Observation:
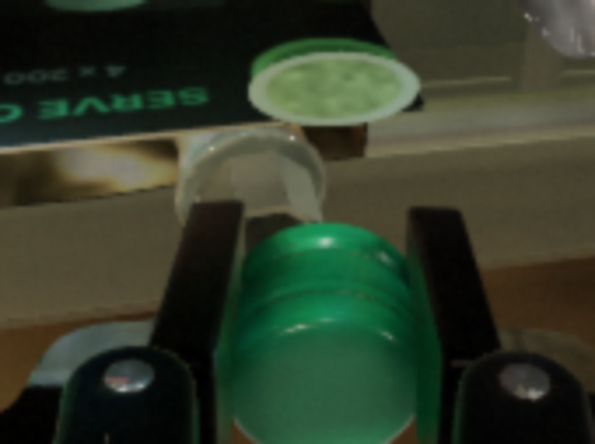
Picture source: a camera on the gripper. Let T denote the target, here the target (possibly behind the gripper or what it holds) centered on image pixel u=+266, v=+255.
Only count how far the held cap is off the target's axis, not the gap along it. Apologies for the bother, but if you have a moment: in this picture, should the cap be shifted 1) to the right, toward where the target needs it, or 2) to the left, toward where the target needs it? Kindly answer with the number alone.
2
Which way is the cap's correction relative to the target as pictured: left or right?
Left
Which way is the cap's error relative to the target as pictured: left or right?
Right
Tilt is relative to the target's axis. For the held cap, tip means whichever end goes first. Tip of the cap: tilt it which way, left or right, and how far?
12° to the left
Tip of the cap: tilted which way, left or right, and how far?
12° to the right
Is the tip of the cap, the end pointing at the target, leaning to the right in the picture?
Yes
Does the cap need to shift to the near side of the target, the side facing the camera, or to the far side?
far
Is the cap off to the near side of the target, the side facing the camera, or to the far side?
near
